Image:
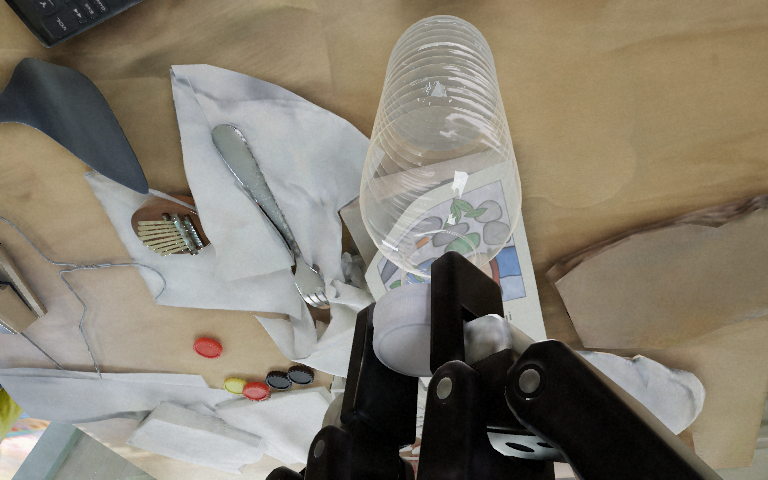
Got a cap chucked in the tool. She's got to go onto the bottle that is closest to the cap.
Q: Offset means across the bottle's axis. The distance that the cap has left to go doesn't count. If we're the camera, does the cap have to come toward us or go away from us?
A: away from us
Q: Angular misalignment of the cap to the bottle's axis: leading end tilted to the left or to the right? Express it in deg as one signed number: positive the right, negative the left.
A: -1.0
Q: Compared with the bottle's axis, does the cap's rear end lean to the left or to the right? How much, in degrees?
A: right, 1.0°
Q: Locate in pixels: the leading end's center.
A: (422, 316)
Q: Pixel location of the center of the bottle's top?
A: (438, 265)
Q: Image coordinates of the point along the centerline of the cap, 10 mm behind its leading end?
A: (422, 345)
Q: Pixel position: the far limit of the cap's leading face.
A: (422, 346)
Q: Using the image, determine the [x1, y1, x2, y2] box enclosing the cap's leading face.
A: [373, 282, 473, 346]
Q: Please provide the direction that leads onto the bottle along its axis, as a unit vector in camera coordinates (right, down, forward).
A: [0.10, -0.65, 0.75]
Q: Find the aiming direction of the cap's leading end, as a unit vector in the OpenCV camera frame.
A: [0.08, -0.66, 0.75]
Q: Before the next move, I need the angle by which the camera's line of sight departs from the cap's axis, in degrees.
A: 50.7°
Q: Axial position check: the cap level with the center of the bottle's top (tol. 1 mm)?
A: no
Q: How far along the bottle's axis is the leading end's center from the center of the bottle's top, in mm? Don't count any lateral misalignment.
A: 24 mm
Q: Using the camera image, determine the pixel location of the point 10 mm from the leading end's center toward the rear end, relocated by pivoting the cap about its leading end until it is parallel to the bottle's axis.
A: (421, 345)
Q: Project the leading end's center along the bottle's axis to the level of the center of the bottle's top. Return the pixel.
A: (425, 258)
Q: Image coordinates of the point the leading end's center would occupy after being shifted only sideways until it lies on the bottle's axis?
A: (438, 323)
